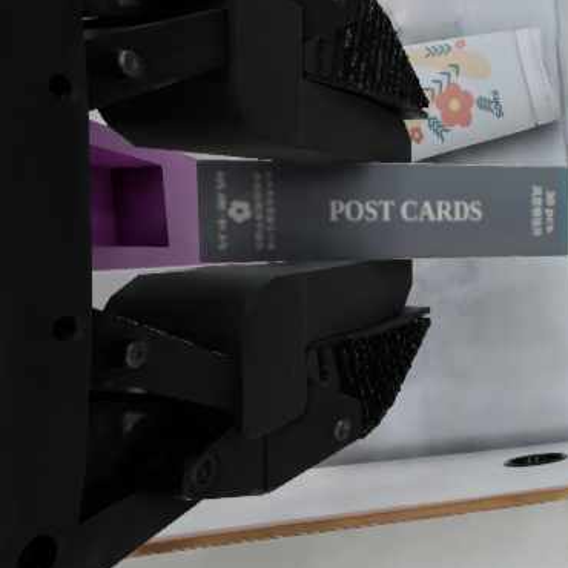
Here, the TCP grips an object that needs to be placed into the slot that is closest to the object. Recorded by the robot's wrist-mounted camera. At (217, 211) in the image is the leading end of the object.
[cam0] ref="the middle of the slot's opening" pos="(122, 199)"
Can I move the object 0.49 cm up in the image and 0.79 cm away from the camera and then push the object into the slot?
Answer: No. Swing the object's back end 5 deg up in the image and 8 deg toward the camera, pivoting on its leading end. Twist it 3 deg clockwise, as seen from its back end. Then make that move, and push it straight in.
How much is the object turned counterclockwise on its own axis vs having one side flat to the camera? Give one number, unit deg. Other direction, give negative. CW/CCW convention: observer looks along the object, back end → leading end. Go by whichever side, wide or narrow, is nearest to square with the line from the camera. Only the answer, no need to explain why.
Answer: 0
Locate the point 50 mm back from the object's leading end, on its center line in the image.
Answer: (416, 211)
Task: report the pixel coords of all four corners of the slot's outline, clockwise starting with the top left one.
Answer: (58, 134), (162, 165), (169, 247), (68, 245)
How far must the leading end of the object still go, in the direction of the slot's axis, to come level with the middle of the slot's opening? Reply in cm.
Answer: 2.49 cm
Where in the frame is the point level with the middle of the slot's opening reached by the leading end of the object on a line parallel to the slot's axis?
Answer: (110, 219)
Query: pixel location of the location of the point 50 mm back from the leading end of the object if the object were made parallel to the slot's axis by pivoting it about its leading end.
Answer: (416, 197)
